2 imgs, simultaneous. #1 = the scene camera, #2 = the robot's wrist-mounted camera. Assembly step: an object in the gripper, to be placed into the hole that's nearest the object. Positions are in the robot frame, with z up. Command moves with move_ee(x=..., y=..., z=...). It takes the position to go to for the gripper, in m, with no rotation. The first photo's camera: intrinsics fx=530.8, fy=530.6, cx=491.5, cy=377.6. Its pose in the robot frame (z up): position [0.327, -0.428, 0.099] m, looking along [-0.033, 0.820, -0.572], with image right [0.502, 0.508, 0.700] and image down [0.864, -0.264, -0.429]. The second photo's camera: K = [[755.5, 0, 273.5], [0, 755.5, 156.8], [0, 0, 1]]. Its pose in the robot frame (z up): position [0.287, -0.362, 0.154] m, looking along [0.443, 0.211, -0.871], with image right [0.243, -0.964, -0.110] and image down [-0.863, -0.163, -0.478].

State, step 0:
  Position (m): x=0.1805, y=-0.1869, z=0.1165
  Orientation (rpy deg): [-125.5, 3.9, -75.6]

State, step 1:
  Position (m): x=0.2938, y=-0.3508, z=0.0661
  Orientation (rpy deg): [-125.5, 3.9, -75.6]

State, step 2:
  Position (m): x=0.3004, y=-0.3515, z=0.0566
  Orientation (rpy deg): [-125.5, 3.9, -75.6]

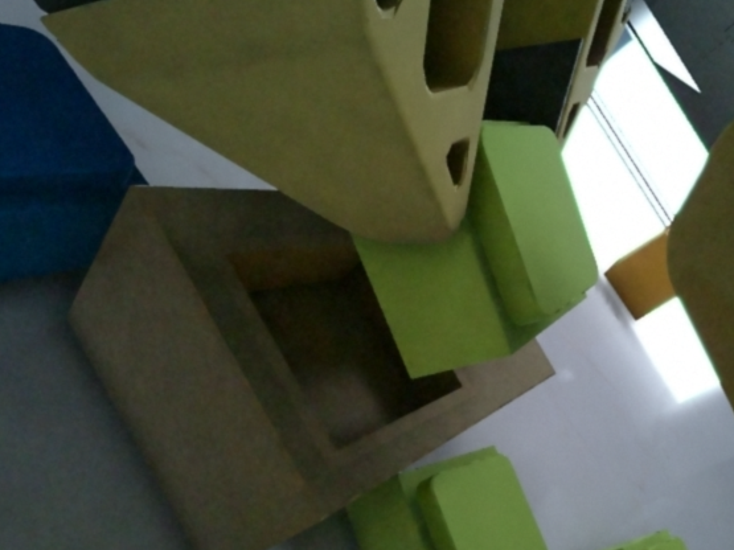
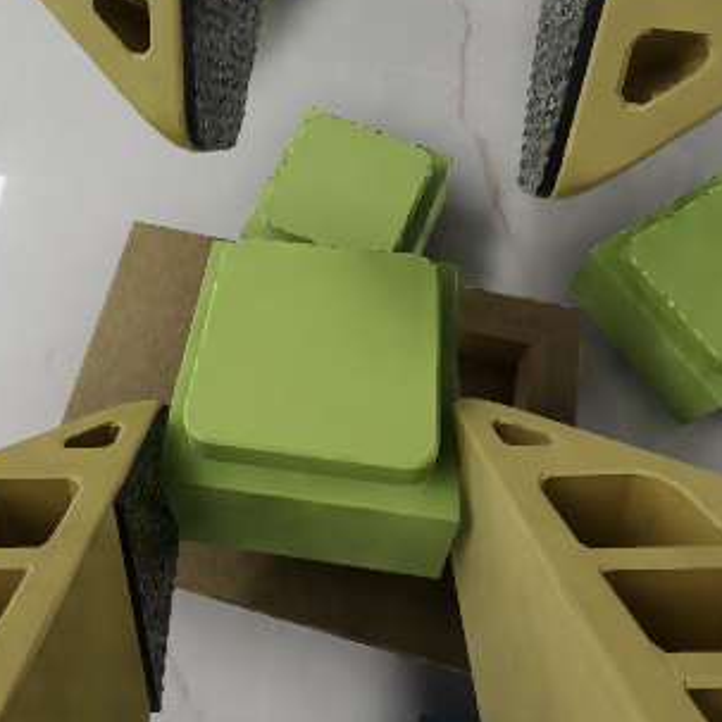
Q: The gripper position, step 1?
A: x=0.2938, y=-0.3508, z=0.0661
